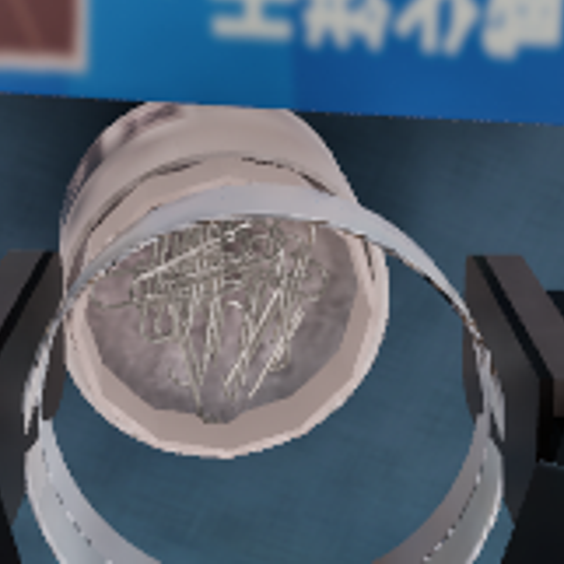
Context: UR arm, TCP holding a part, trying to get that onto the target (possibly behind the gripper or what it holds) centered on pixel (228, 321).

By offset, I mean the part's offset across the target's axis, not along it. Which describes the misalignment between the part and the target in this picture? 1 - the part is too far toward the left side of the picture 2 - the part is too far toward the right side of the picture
2

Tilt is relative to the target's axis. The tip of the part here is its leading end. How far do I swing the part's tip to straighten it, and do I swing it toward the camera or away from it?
7°, toward the camera

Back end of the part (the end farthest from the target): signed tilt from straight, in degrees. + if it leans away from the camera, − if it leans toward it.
-7°

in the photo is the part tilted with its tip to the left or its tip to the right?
right

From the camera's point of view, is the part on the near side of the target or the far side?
The near side.
